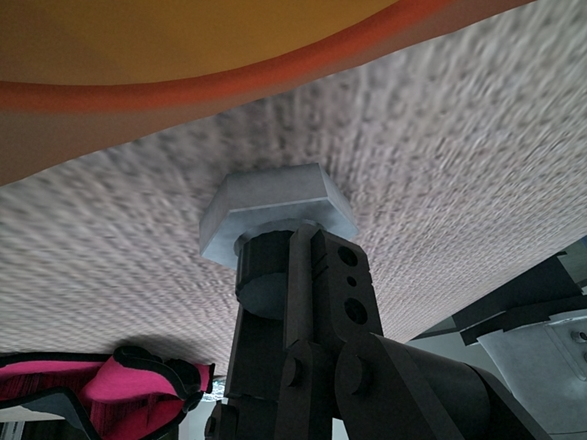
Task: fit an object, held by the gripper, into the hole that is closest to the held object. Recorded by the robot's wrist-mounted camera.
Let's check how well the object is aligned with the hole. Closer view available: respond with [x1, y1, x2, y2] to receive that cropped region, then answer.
[200, 190, 380, 370]
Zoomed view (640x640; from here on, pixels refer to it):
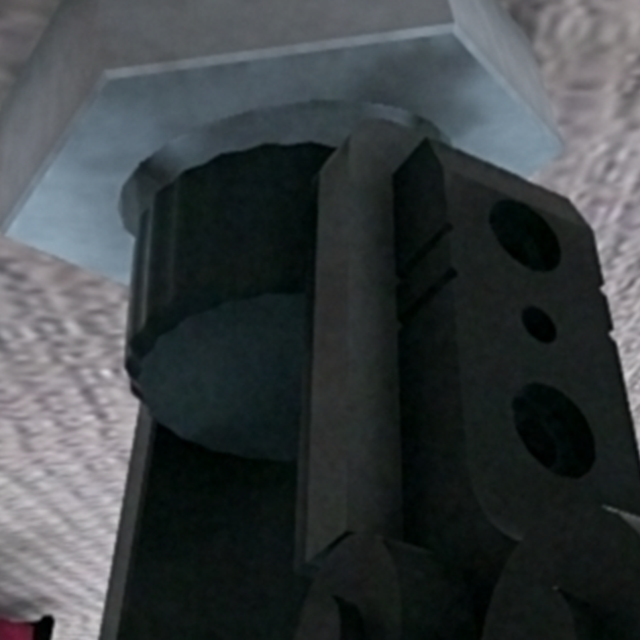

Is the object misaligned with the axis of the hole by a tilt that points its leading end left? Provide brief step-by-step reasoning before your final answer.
Leading end at (294,250)
10 mm back along its center line: (296,336)
If it were straight, that would be at (310,346)
The difference has a component of 12.3 px left
At about 10.67 px/mm, that's 12.3 / 10.67 = 1.2 mm
Its back end leans asin(1.2 / 10) = 7° that way, so its leading end points right
=> No

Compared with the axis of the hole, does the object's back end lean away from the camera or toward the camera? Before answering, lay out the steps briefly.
If it were straight, the object would be seen about 66° from end-on
It's seen about 52° from end-on
Its back end leans 66 - 52 = 14° toward the camera, so its leading end points away from the camera
=> Toward
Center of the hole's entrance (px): (289,192)
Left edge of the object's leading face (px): (137,263)
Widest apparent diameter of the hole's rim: 343 px
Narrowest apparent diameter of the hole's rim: 156 px
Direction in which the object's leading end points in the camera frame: [-0.04, -0.70, 0.71]
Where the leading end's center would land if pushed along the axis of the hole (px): (285,194)
